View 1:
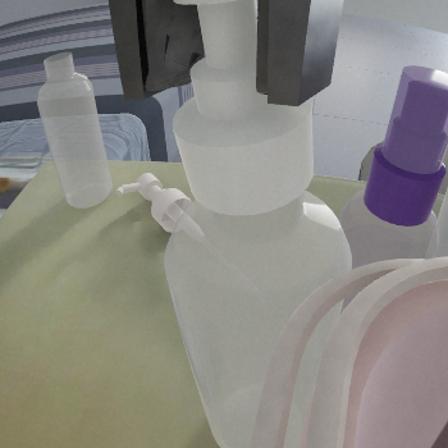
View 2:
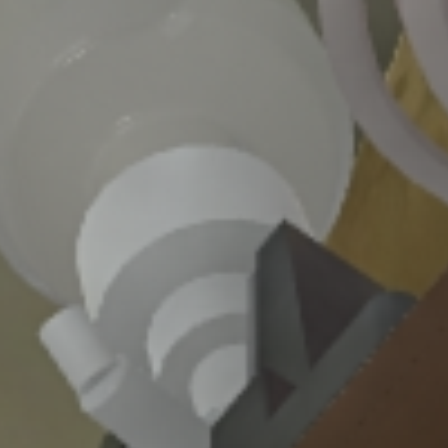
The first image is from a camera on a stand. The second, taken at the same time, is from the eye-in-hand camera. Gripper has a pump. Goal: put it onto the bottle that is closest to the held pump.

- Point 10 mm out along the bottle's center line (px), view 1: (259,171)
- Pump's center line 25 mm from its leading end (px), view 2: (229,374)
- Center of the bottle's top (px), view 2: (178,195)
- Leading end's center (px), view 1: (251,174)
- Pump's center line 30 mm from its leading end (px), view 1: (235,31)
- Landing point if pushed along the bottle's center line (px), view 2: (181,210)
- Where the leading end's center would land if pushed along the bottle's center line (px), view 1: (251,211)

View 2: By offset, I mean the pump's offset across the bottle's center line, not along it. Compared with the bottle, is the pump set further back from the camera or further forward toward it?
Further back

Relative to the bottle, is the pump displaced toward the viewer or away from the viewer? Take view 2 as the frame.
Away from the viewer
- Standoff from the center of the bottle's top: 10 mm
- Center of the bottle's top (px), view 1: (258,209)
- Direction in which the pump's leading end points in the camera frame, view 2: [-0.20, -0.43, 0.88]
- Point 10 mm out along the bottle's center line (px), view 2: (188,230)

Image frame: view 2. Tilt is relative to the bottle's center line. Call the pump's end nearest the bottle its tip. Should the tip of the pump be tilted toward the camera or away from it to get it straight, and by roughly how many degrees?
Away from the camera, 7.2°

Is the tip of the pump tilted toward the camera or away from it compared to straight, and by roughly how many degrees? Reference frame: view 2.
Toward the camera, 7.2°
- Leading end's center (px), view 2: (191,244)

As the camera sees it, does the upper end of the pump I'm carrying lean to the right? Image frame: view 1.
No

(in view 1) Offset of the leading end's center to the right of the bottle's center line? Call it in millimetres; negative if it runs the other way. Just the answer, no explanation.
-2

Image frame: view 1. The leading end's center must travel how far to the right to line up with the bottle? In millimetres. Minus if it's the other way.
+2

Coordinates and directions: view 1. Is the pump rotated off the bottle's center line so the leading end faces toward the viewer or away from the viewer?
Away

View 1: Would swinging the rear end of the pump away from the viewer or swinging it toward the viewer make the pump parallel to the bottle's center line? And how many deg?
Away, 3.1°
